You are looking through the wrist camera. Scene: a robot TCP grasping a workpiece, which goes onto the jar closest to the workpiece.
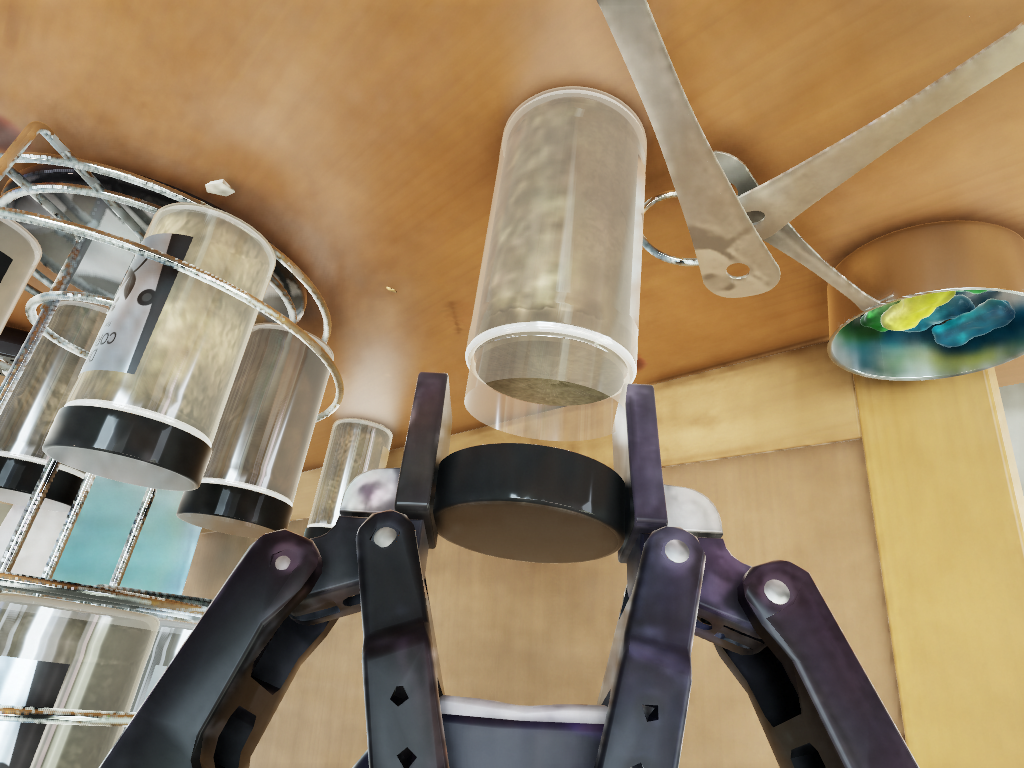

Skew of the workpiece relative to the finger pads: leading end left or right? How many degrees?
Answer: 3 degrees right
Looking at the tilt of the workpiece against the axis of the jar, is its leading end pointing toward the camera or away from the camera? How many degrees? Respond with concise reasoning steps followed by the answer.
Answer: If it were straight, the workpiece would be seen about 75° from end-on
It's seen about 68° from end-on
Its rear end leans 75 - 68 = 7° toward the camera, so its leading end points away from the camera
Final answer: 7 degrees away
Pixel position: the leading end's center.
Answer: (530, 484)
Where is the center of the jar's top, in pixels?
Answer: (548, 376)
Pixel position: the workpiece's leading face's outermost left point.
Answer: (437, 473)
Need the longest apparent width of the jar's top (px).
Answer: 149
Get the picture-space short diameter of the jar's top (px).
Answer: 63
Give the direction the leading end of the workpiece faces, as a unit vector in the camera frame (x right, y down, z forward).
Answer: [0.11, -0.85, 0.51]
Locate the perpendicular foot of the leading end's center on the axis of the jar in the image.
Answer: (537, 482)
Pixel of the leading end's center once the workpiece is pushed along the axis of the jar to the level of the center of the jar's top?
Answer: (542, 379)
